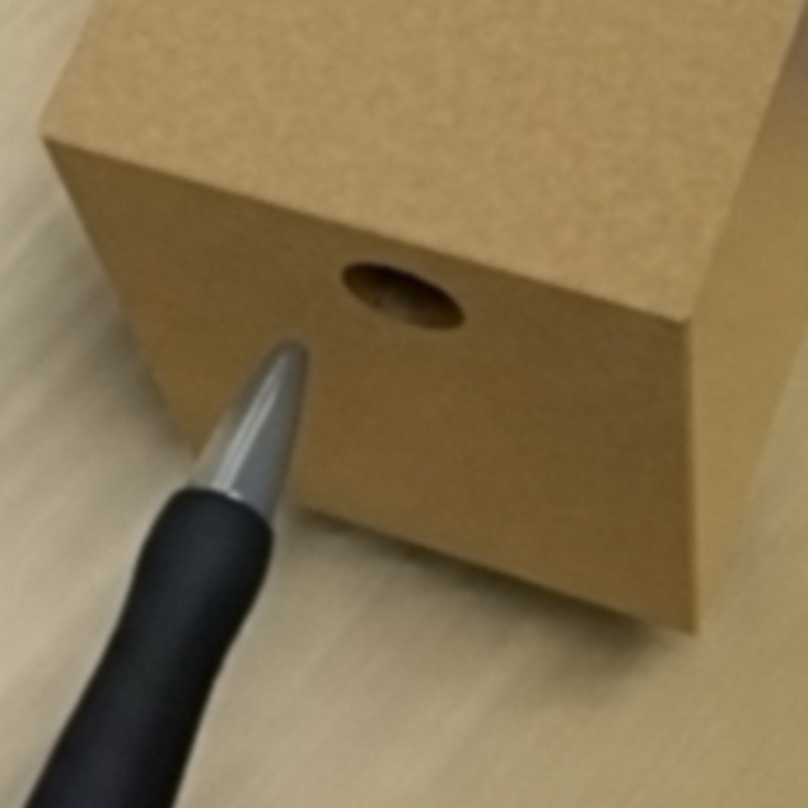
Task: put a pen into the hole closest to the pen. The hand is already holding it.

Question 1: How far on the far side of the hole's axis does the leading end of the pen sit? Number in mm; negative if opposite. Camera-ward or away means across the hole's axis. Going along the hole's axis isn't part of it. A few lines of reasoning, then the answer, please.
Leading end at (294, 347), hole at (402, 297)
Gap along the axis ≈ 7.3 mm
Pushed straight in, it lands at (326, 273)
Its miss has a component of 7.4 px away from the camera
Scale that way ≈ 4.34 px/mm
Offset = 7.4 / 4.34 = 1.7 mm
So: +1.7

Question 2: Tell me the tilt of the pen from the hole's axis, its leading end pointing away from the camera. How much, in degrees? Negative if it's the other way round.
+11

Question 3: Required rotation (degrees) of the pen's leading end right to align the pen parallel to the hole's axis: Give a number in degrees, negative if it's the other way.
0
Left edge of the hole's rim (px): (341, 271)
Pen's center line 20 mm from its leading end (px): (211, 543)
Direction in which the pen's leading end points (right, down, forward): [0.37, -0.77, 0.52]
